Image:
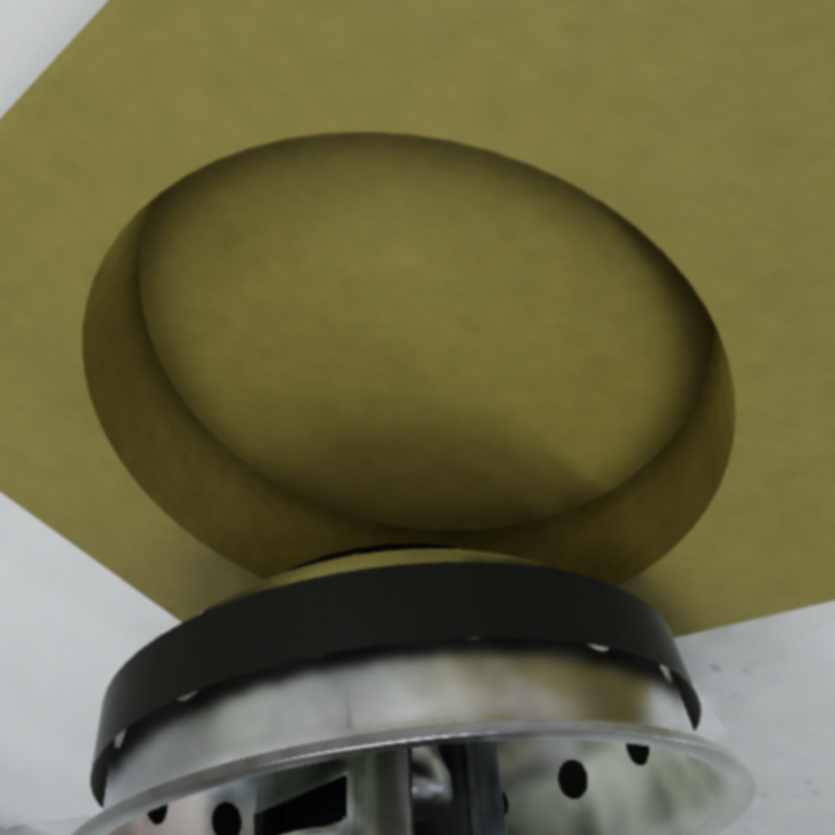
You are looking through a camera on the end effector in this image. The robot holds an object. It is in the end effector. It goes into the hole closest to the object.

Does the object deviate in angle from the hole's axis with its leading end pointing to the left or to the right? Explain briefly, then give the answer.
Leading end at x=382, y=621
10 mm back along its center line: x=390, y=687
If it were straight, that would be at x=370, y=683
The difference has a component of 21.1 px to the right
At about 7.29 px/mm, that's 21.1 / 7.29 = 2.9 mm
Its back end leans asin(2.9 / 10) = 17° that way, so its leading end points to the left
Answer: Left

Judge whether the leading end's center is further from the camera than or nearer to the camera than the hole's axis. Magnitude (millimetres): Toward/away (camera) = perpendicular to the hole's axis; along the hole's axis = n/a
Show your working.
Leading end at x=382, y=621, hole at x=390, y=439
Gap along the axis ≈ 7.6 mm
Pushed straight in, it lands at x=391, y=578
Its miss has a component of 135.1 px further from the camera
Scale that way ≈ 4.55 px/mm
Offset = 135.1 / 4.55 = 29.7 mm
Answer: Further, 29.7 mm

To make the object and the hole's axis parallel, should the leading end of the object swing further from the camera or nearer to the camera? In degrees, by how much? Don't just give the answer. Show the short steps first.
If it were straight, the object would be seen about 58° from end-on
It's seen about 63° from end-on
Its back end leans 63 - 58 = 5° further from the camera, so its leading end points nearer to the camera
Answer: Further, 5 deg

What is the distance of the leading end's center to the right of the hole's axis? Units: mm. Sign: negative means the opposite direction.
4.2
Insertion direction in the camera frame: [0.18, -0.68, 0.71]
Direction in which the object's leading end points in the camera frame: [-0.10, -0.75, 0.65]
